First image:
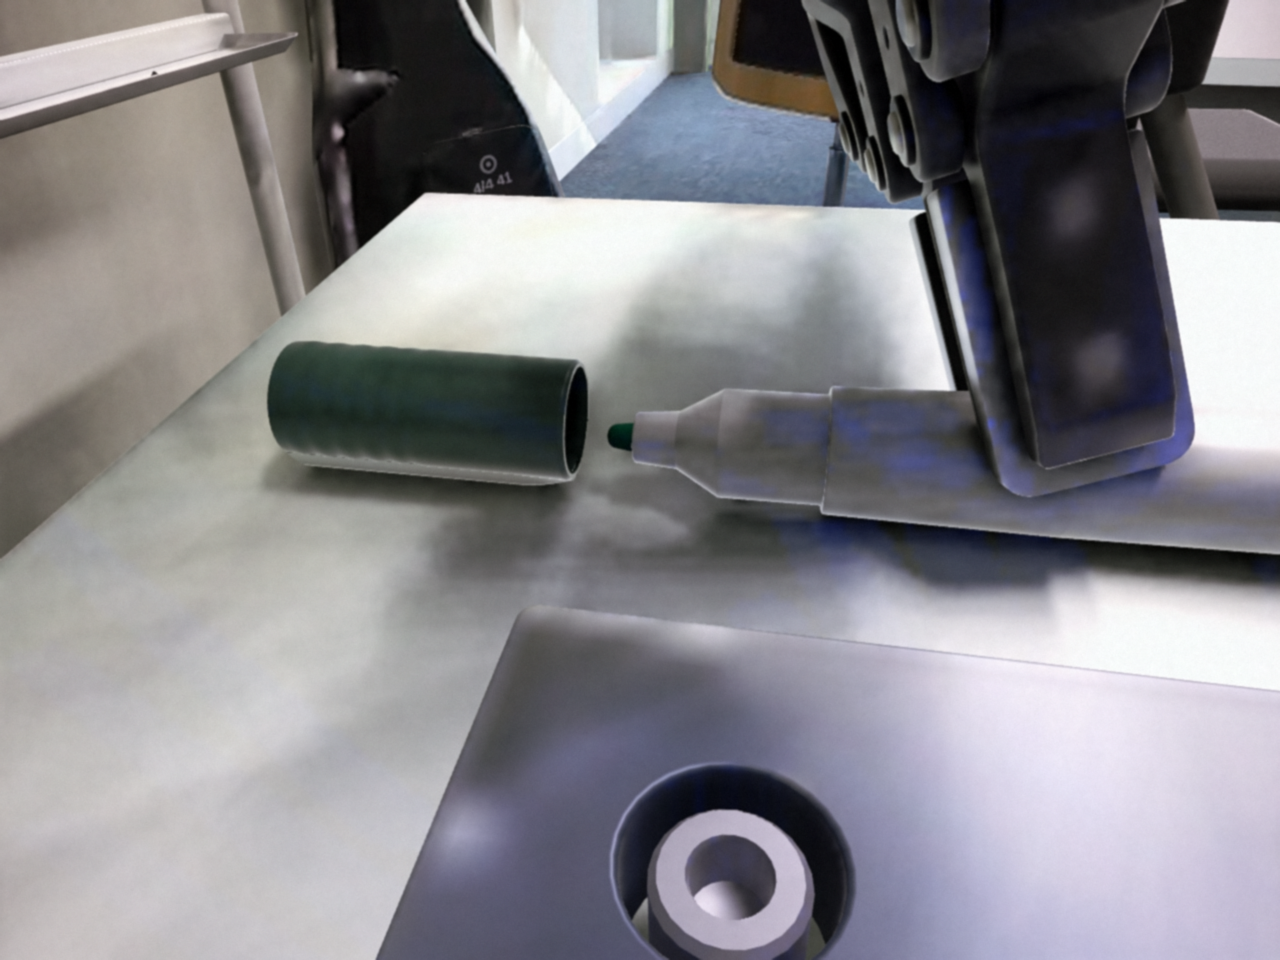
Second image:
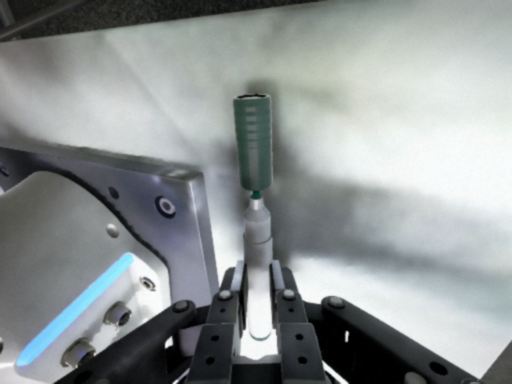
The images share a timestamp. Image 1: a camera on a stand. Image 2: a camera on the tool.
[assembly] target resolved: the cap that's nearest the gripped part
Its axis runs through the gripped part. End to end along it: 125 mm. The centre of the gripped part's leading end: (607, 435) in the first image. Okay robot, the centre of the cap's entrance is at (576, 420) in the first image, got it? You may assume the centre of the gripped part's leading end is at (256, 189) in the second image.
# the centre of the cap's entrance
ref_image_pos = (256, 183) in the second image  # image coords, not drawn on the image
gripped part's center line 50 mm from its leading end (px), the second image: (258, 259)
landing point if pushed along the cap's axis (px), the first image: (576, 432)
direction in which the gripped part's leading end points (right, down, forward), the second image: [-0.02, -0.88, -0.47]
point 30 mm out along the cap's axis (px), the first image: (791, 437)
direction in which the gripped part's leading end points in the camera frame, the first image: [-0.98, -0.08, 0.16]
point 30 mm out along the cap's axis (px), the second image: (258, 229)
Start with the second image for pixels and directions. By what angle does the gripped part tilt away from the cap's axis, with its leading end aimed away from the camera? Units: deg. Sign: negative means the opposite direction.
1.0
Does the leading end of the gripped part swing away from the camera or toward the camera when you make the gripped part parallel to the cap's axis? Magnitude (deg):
toward, 1.0°
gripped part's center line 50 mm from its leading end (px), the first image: (979, 460)
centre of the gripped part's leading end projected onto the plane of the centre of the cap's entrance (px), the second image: (255, 182)
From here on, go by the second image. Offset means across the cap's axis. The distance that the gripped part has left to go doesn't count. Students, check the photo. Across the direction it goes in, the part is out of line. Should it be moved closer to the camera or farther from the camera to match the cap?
Closer
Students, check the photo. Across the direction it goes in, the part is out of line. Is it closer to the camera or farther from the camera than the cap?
Farther
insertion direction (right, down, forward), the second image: [-0.05, -0.87, -0.48]
